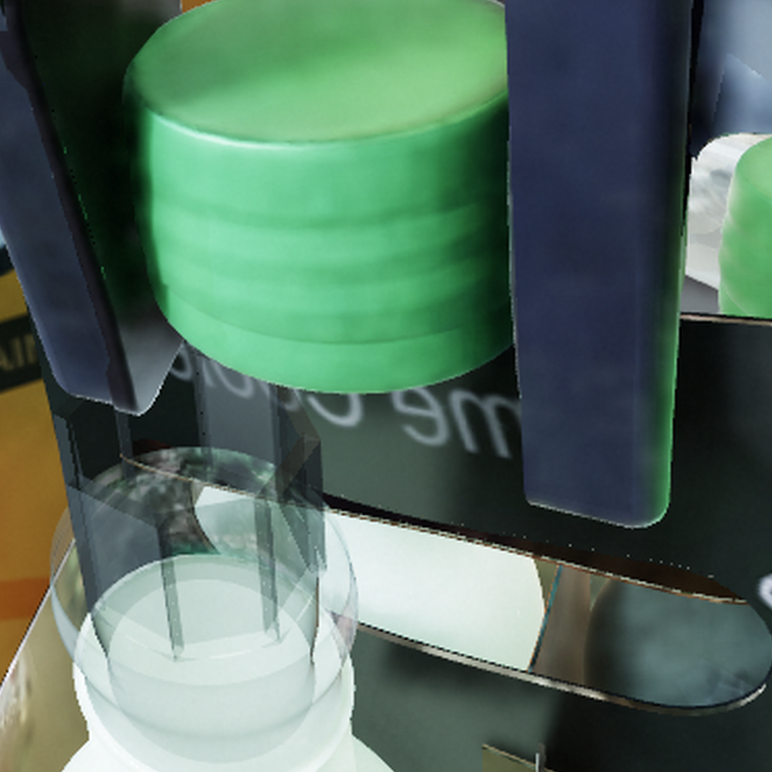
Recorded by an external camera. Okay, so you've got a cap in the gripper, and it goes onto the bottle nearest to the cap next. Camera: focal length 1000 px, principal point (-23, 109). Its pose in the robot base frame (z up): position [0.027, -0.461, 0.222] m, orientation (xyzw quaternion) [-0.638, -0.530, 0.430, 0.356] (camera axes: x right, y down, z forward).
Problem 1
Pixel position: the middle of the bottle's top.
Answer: (180, 425)

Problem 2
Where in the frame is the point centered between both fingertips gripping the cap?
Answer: (343, 345)

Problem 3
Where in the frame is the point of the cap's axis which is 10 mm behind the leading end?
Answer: (325, 149)

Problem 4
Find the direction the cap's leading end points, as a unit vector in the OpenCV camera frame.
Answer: [0.22, 0.88, 0.43]

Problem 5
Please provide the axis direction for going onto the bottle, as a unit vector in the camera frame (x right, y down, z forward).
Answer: [0.17, 0.91, 0.38]

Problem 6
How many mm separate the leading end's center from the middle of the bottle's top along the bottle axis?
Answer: 15.0 mm

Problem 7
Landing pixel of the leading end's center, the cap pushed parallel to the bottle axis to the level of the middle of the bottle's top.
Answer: (342, 441)

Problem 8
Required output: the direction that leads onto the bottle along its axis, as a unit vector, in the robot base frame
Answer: [0.00, 0.00, -1.00]

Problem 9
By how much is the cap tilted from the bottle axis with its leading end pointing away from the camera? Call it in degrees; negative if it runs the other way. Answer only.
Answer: 4.2

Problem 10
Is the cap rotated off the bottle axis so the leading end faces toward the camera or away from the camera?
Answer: Away

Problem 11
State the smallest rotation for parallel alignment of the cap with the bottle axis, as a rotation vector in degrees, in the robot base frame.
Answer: [-3, -4, 0]

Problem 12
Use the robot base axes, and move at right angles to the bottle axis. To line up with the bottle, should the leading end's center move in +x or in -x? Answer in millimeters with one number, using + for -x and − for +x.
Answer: 5.0

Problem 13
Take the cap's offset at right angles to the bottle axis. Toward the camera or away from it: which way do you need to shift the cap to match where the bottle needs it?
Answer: Away

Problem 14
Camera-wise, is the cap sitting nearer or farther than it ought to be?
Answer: nearer

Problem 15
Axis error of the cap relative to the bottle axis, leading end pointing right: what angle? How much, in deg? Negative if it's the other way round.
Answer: 1.8

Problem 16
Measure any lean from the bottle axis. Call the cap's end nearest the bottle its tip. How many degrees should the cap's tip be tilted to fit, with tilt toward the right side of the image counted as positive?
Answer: -1.8°

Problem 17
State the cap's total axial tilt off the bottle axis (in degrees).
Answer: 4.6
